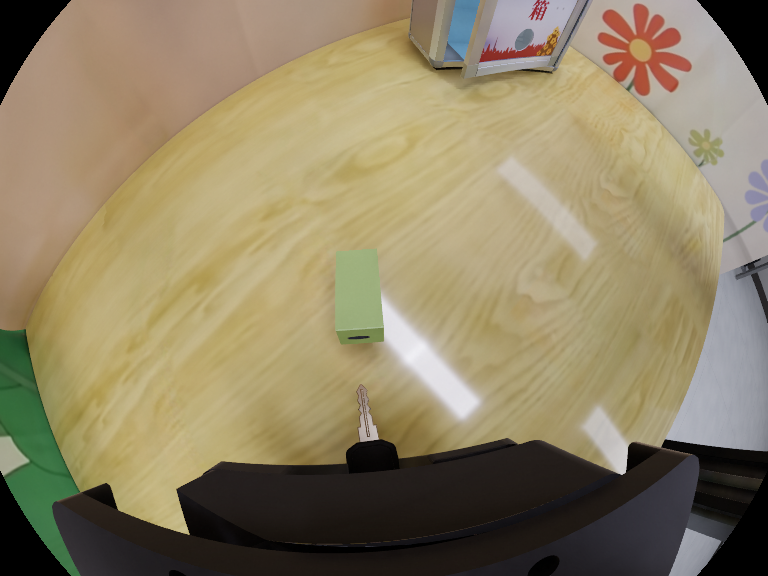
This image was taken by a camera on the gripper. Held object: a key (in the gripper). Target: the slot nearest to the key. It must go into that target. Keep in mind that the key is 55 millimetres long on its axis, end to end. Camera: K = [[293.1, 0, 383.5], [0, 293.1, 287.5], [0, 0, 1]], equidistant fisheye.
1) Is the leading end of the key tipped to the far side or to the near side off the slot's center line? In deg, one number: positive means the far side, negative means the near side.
-2
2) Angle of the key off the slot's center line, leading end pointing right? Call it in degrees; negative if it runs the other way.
-5
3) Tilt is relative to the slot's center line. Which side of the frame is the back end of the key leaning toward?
Right
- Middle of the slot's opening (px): x=358, y=337
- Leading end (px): x=360, y=384
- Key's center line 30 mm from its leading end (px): x=371, y=453
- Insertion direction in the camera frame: [-0.08, -0.84, 0.54]
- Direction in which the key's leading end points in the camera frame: [-0.16, -0.85, 0.50]
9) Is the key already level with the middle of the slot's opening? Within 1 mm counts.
No
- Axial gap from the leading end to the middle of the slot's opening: 22.8 mm
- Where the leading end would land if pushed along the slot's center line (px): x=358, y=335
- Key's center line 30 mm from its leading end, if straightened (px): x=365, y=454
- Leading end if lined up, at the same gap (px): x=361, y=385
